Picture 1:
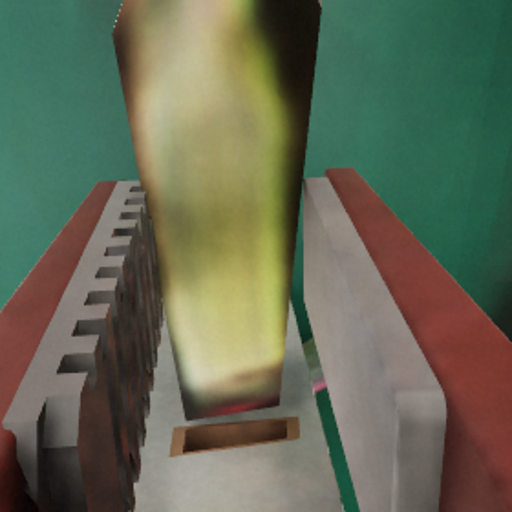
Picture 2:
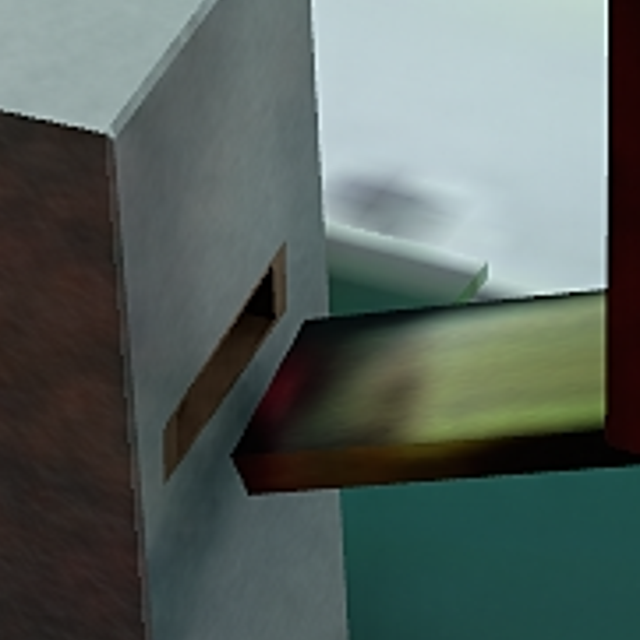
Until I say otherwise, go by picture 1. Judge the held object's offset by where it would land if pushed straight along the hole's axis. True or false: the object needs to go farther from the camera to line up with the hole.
False
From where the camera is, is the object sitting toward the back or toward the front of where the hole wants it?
back
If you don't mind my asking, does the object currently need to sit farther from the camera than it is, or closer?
closer
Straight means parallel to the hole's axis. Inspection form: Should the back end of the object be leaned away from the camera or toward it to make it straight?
The back end should be leaned 21° away from the camera.
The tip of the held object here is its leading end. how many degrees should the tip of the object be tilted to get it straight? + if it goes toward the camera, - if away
+21°
